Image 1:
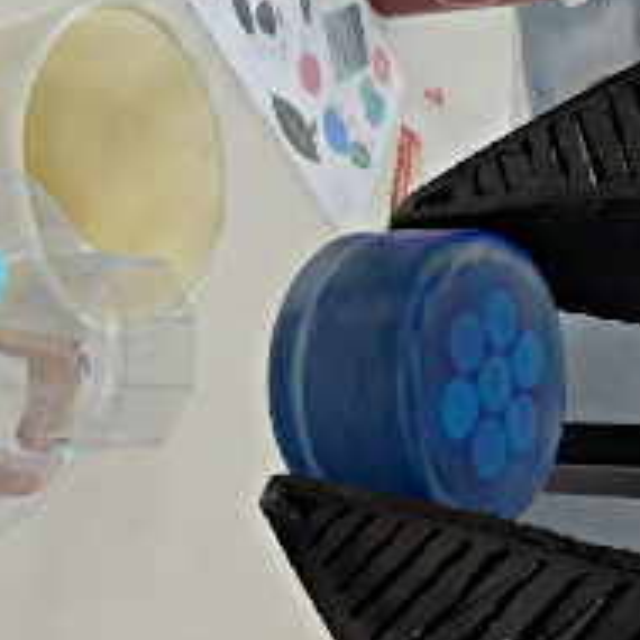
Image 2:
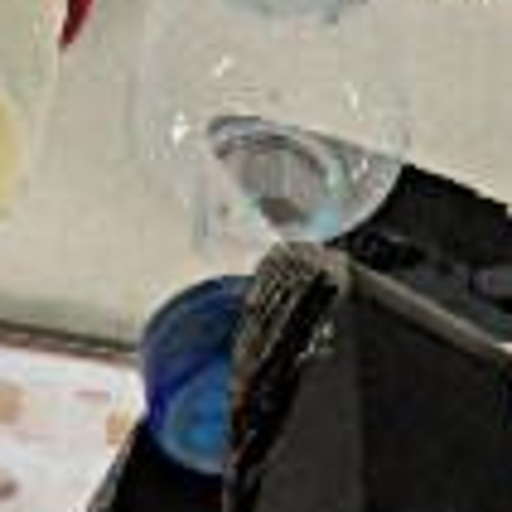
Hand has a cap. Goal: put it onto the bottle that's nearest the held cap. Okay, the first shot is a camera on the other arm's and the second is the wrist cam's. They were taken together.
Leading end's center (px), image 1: (363, 374)
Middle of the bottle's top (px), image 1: (140, 351)
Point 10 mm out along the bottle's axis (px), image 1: (205, 351)
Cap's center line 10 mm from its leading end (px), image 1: (439, 379)
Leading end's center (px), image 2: (231, 344)
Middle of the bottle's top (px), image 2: (259, 241)
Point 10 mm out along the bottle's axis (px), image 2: (256, 277)
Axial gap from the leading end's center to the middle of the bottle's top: 29.1 mm
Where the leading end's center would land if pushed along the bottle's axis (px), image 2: (242, 230)
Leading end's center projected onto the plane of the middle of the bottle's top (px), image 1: (155, 370)
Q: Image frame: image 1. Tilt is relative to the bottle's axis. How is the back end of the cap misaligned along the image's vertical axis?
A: Tilted down
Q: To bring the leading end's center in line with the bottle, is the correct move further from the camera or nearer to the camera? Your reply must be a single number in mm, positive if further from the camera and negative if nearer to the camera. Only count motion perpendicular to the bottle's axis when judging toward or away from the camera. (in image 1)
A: -3.2
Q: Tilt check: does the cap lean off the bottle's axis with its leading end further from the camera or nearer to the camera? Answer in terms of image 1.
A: Further
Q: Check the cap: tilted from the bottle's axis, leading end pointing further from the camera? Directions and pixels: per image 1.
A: Yes
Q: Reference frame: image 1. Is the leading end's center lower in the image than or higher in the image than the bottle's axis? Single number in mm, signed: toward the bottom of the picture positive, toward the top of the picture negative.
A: 2.4
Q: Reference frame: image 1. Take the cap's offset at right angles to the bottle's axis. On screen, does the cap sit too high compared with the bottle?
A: No
